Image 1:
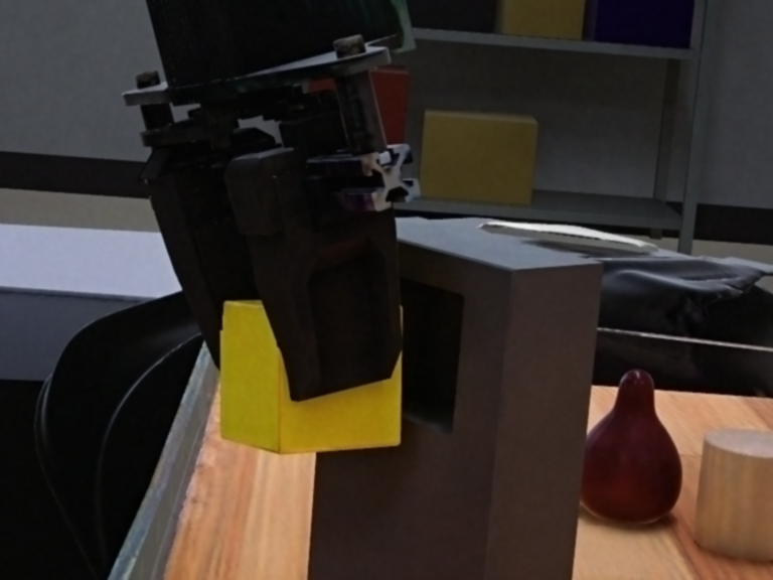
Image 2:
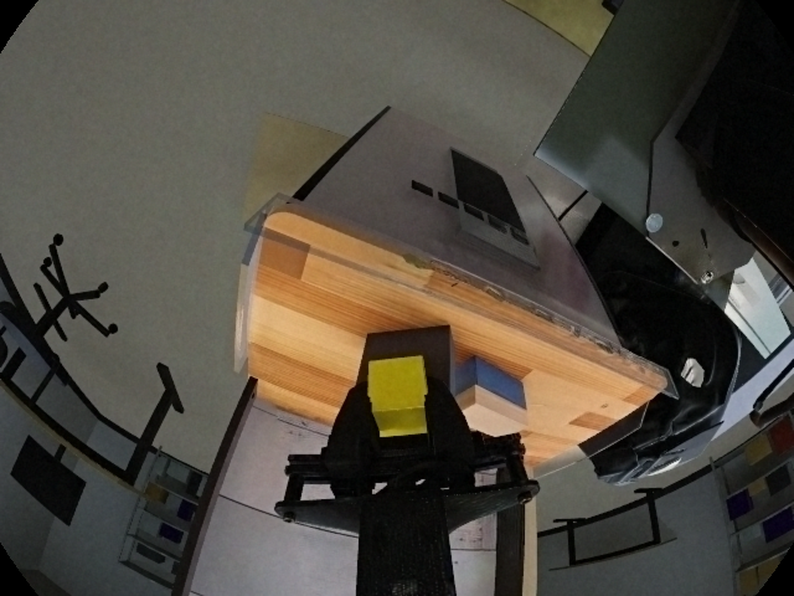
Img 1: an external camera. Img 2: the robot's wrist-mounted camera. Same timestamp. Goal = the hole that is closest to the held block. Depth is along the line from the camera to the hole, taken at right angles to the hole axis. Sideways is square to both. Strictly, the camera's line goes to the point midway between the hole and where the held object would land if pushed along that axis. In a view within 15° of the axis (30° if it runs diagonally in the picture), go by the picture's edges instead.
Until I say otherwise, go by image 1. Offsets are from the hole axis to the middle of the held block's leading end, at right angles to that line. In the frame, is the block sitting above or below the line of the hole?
Below
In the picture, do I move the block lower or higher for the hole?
Move it higher in the picture.
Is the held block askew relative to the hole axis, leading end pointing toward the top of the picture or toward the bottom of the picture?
Down
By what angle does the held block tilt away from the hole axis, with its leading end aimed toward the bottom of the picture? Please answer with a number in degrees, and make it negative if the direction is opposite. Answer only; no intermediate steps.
+3
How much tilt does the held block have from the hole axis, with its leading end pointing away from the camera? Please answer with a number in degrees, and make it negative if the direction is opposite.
-8
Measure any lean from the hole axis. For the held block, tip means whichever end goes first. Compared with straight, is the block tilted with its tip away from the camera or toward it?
It's tilted with its tip toward the camera.
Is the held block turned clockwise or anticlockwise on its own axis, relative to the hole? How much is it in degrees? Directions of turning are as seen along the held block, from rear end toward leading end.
Anticlockwise, 8°
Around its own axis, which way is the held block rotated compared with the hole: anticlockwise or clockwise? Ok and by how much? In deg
Anticlockwise, 8°
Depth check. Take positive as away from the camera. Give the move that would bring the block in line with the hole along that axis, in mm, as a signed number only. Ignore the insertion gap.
-8.7
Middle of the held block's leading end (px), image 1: (368, 369)
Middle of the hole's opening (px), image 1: (413, 351)
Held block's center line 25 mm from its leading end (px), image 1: (265, 374)
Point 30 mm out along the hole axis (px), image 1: (301, 363)
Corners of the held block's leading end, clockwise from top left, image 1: (336, 297), (403, 304), (402, 446), (335, 430)
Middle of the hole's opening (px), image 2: (392, 424)
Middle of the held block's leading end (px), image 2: (403, 411)
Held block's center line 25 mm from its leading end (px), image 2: (398, 386)
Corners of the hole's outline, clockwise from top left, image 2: (372, 402), (419, 400), (415, 449), (363, 448)
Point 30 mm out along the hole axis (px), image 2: (375, 396)
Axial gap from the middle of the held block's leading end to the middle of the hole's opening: 6.0 mm
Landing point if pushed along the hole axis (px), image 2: (406, 416)
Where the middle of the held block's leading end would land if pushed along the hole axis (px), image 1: (389, 367)
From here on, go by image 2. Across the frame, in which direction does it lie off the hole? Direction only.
right
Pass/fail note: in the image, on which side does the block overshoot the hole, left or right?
Right
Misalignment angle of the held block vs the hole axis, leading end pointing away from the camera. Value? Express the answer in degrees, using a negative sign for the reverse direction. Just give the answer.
+5
